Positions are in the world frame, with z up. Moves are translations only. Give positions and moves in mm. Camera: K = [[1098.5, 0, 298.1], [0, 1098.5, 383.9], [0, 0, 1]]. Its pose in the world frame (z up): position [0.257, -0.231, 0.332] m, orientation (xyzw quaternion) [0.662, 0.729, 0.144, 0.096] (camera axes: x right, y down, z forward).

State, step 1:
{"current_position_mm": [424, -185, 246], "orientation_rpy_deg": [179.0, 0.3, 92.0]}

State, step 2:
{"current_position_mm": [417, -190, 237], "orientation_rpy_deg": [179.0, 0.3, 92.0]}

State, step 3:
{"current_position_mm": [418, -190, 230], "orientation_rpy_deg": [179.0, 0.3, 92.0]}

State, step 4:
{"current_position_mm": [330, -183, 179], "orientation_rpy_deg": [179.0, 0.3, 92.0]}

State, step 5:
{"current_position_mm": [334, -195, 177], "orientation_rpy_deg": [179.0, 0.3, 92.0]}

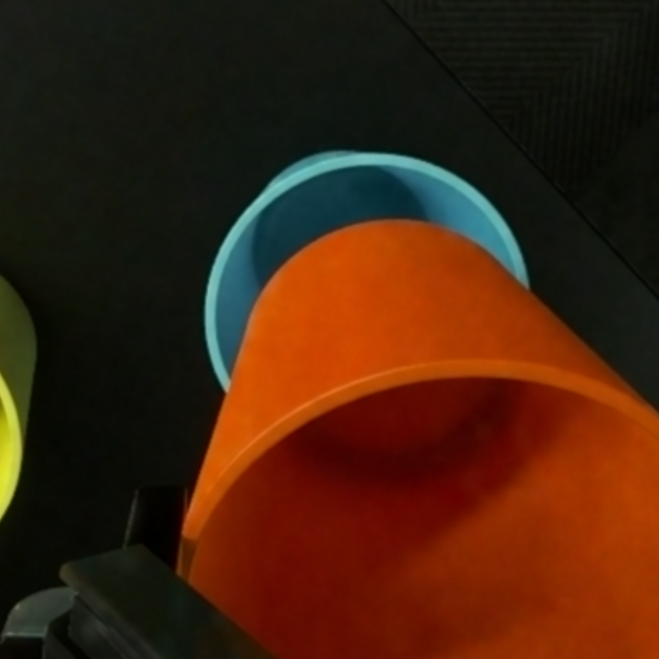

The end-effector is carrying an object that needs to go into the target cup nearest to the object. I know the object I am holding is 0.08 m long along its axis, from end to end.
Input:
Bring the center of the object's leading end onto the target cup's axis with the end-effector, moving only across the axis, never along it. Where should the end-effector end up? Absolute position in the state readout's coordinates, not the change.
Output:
[339, -194, 177]

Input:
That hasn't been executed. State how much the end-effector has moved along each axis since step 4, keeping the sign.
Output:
[4, -12, -2]

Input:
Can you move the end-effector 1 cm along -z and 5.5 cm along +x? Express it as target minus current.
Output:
[55, 0, -10]
